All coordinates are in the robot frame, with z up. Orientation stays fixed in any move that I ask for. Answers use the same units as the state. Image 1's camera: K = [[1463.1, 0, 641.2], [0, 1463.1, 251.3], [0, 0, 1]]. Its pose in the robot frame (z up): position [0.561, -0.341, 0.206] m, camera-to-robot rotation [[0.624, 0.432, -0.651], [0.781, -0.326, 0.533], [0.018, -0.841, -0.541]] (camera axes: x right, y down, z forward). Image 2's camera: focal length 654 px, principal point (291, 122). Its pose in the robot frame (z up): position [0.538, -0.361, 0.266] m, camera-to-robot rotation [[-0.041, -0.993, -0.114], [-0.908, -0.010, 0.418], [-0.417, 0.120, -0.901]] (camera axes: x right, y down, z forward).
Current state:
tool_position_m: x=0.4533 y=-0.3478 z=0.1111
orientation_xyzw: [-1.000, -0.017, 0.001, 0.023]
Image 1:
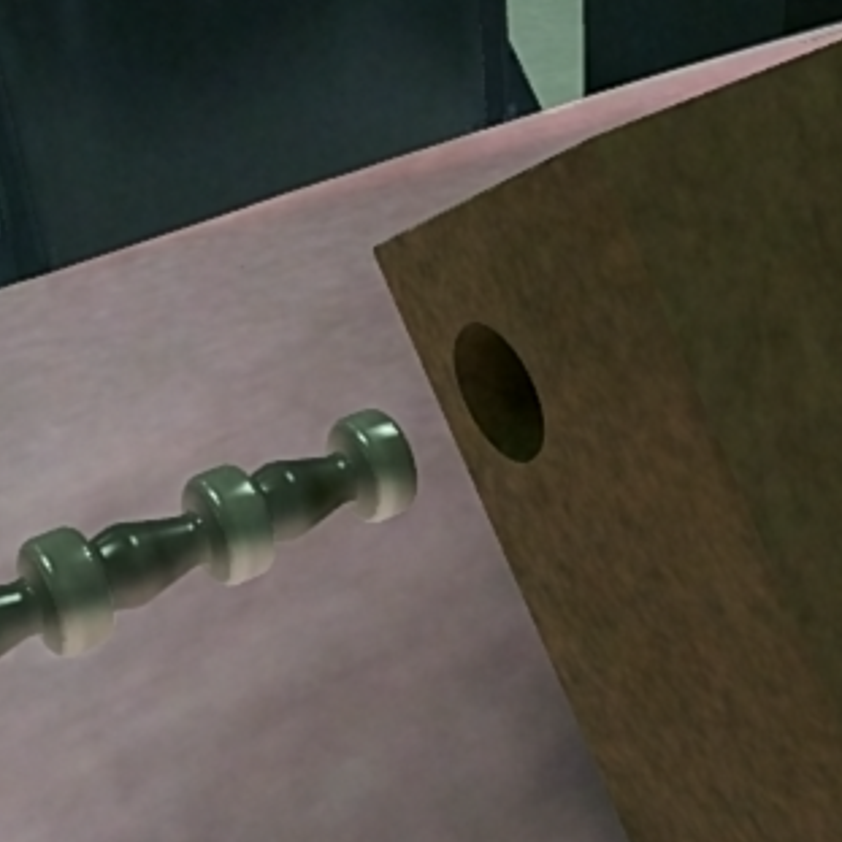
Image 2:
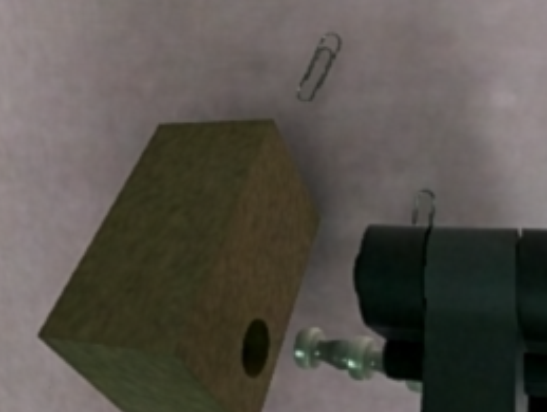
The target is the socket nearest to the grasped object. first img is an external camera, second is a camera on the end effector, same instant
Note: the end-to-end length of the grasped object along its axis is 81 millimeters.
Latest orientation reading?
[-1.000, -0.017, 0.001, 0.023]

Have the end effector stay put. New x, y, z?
x=0.4533 y=-0.3478 z=0.1111
